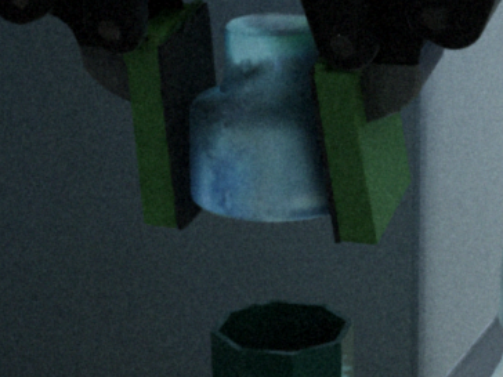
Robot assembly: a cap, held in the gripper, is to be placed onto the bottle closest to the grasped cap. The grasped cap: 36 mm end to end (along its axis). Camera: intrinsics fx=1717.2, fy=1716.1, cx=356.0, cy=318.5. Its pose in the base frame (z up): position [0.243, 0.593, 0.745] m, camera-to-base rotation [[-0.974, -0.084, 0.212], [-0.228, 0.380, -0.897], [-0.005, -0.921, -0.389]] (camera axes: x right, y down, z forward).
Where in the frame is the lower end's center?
(276, 196)
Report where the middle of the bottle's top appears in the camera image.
(282, 326)
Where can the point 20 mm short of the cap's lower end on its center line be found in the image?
(274, 100)
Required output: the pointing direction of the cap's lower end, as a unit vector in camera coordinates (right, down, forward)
[0.00, 0.93, 0.37]
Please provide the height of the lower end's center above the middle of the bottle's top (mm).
25.3 mm
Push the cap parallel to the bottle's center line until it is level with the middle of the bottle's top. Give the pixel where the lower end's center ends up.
(279, 312)
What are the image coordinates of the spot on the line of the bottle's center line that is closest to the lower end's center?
(279, 209)
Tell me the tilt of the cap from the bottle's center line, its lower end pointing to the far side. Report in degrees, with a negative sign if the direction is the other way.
-1
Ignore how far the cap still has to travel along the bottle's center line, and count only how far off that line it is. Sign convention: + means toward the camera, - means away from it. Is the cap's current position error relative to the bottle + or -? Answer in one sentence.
The error is -.
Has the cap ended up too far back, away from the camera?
Yes
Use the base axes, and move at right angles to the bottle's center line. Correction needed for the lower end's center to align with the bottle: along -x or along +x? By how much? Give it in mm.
-x, 2.6 mm
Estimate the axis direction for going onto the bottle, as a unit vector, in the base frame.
[0.00, 0.00, -1.00]
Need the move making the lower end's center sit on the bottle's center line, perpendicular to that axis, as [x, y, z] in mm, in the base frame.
[-2.6, 7.0, 0.0]
